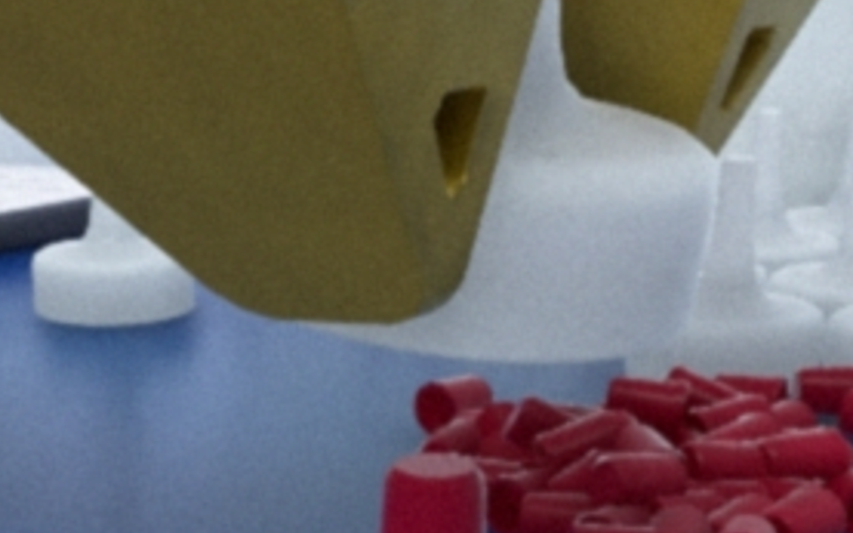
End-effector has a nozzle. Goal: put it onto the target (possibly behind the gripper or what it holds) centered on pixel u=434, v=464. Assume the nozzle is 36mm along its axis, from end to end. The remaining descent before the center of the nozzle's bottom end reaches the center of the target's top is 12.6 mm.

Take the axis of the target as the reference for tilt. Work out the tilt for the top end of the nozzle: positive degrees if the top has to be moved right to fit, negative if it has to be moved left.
-6.1°
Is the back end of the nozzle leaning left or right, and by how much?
Right, 6.1°
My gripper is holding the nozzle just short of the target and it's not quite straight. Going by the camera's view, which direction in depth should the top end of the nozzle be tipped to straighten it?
Away from the camera
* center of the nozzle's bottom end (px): (456,287)
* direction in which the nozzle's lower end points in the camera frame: [-0.08, 0.89, 0.45]
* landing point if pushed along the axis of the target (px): (450,460)
